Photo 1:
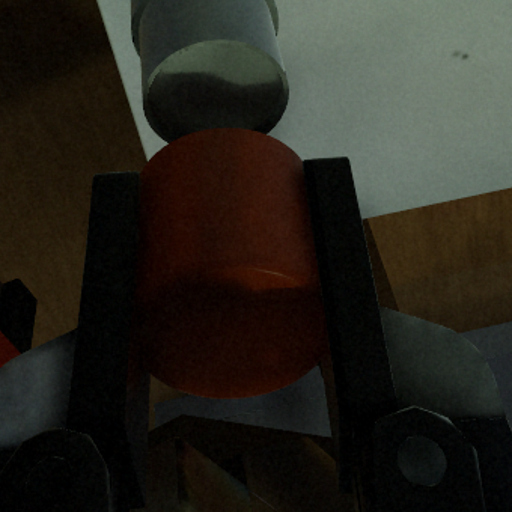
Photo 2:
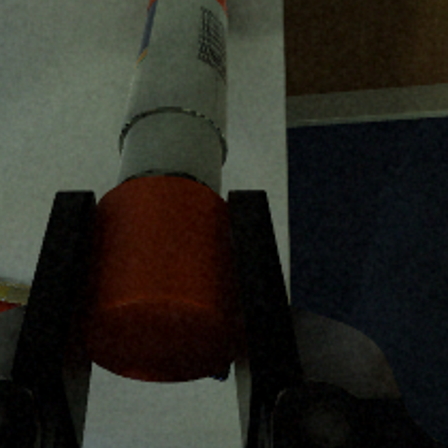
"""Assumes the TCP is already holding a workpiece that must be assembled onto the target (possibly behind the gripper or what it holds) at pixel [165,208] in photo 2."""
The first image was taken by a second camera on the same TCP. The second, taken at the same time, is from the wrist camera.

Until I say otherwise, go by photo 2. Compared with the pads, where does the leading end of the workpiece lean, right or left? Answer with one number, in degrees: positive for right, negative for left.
+1
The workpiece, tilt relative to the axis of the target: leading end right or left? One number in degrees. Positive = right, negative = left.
-4
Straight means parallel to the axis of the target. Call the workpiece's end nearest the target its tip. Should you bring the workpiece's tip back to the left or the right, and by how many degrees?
The right, 4°
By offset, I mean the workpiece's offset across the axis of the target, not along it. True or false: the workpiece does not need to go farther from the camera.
False
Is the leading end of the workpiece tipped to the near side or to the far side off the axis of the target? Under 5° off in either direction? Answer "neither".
neither
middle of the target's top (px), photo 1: (216, 99)
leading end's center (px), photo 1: (223, 194)
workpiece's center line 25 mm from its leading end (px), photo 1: (232, 336)
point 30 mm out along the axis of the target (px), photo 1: (238, 248)
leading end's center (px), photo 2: (162, 223)
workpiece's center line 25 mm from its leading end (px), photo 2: (159, 345)
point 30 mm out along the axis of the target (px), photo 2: (152, 332)
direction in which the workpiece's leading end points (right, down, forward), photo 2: [0.06, -0.65, 0.76]
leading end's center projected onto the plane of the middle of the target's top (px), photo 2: (167, 180)
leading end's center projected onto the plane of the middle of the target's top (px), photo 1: (216, 139)
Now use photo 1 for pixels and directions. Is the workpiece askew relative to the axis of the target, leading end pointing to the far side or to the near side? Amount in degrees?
far side, 2°
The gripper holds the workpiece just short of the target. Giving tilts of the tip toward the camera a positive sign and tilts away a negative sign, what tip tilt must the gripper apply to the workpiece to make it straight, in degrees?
+2°
